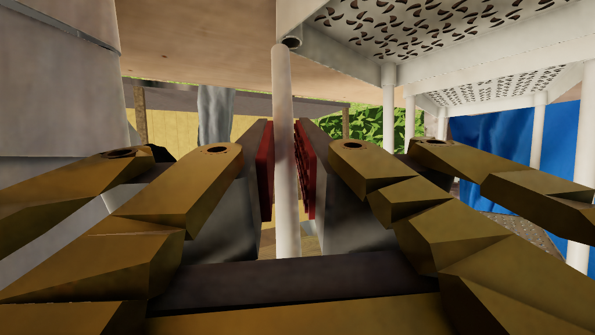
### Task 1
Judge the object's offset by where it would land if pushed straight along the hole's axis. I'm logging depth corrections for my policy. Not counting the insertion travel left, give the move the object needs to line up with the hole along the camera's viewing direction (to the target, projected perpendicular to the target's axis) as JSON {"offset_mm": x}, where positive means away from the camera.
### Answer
{"offset_mm": 4.8}

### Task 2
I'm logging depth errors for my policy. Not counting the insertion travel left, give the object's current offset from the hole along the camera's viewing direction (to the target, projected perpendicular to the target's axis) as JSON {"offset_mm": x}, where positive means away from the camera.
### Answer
{"offset_mm": -4.8}

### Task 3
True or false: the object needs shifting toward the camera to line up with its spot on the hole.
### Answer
False

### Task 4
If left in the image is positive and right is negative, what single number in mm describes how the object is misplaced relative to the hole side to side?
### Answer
+7.3 mm

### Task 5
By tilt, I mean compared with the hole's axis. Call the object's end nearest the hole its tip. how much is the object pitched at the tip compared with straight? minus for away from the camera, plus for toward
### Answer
-20.6°

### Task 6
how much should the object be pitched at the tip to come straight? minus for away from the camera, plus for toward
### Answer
+20.6°

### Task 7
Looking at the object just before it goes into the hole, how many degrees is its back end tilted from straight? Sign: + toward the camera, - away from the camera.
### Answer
+20.6°
